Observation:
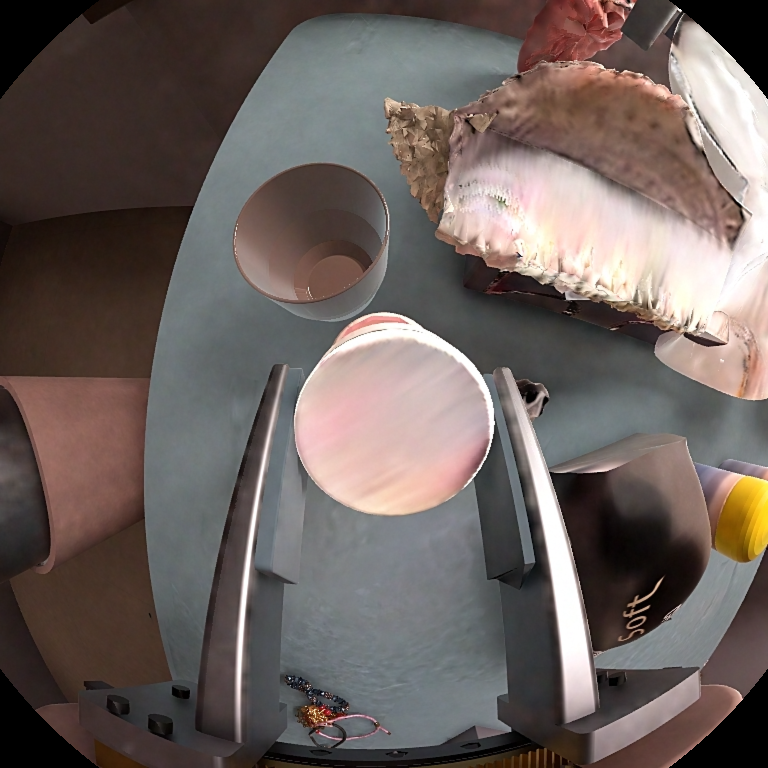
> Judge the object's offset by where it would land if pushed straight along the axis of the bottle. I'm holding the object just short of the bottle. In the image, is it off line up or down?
down

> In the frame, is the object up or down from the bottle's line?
It's down from the line in the frame.

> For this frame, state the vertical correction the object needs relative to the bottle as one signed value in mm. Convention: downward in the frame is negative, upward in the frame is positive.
+11.2 mm

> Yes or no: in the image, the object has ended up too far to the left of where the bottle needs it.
No

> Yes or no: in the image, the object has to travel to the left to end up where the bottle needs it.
Yes

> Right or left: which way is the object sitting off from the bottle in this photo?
right

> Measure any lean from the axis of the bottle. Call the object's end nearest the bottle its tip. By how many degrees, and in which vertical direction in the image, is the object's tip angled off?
16° up

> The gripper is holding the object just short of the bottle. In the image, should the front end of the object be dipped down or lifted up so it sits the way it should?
down

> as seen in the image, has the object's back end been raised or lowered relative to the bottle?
it's been lowered.

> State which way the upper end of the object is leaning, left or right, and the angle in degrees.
Right, 3 degrees

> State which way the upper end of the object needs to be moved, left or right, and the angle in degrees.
Left, 3 degrees
